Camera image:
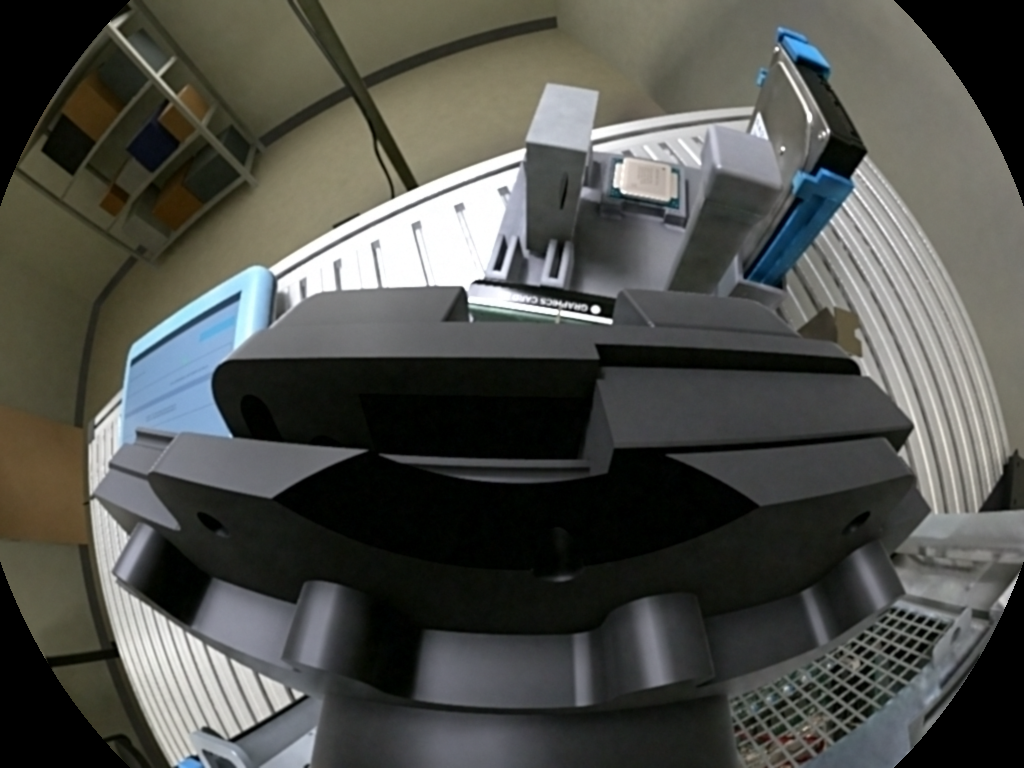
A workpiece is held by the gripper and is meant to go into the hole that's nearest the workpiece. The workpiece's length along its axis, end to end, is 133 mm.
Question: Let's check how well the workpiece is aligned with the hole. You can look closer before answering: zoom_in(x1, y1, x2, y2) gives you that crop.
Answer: zoom_in(400, 120, 710, 430)
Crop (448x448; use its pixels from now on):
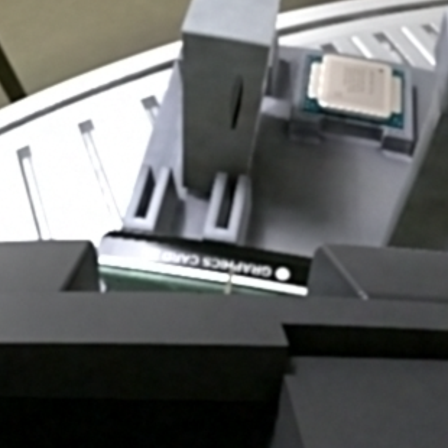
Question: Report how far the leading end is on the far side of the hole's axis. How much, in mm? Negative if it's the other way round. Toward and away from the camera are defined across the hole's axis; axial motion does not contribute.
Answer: -8
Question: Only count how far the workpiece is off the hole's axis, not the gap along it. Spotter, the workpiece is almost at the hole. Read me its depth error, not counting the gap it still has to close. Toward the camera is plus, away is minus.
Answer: +8 mm
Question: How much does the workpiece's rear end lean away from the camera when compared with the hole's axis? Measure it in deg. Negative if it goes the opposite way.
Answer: 0
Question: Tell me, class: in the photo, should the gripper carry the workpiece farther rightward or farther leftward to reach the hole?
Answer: It should carry it farther leftward.
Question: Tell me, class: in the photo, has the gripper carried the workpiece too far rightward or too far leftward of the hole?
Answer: It has carried it too far rightward.
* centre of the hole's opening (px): (235, 103)
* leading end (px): (227, 290)
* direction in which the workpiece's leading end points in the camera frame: [0.23, -0.95, 0.22]
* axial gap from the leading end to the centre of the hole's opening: 82 mm
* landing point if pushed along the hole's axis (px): (267, 96)
